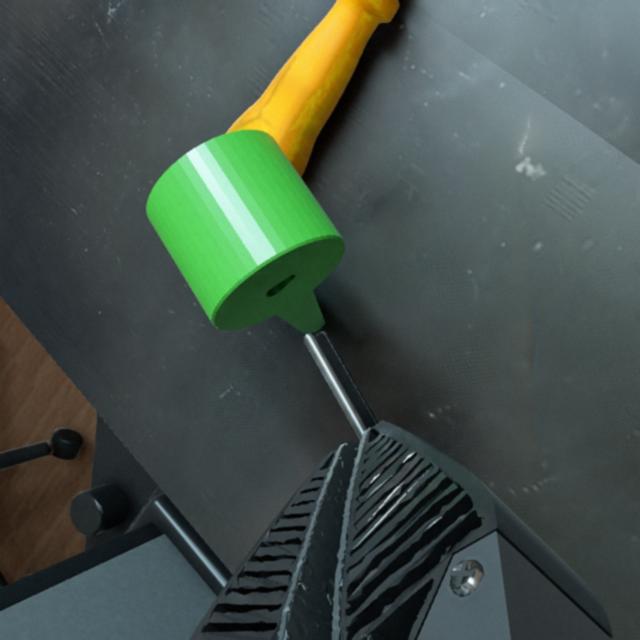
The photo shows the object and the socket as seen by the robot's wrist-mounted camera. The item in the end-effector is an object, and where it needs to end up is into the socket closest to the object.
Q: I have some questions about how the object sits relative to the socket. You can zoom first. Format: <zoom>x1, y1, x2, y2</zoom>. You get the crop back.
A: <zoom>170, 170, 460, 460</zoom>
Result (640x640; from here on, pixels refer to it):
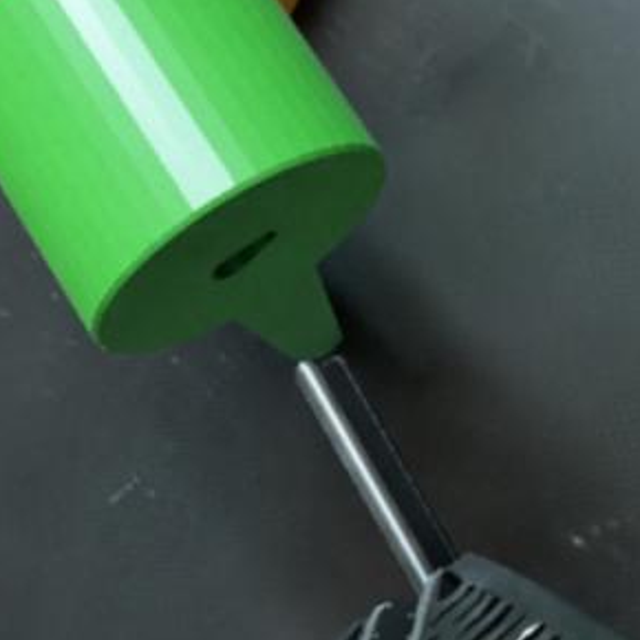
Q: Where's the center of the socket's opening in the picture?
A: [245, 257]
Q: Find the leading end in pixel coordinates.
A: [313, 357]
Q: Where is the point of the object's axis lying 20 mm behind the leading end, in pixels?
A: [417, 539]
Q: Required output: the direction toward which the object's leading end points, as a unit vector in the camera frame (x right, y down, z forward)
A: [-0.48, -0.84, 0.24]
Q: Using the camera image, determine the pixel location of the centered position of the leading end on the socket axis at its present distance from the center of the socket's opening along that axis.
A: [323, 377]
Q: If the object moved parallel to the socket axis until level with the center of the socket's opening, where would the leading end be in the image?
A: [231, 231]
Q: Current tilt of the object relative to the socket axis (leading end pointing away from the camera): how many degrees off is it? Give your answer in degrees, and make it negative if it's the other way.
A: 0
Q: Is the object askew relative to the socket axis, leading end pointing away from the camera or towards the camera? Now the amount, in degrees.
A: 0°
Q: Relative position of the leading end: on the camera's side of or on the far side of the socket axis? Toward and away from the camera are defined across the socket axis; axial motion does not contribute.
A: camera's side
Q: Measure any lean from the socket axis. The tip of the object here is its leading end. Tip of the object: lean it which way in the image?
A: Left
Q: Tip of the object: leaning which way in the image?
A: Right
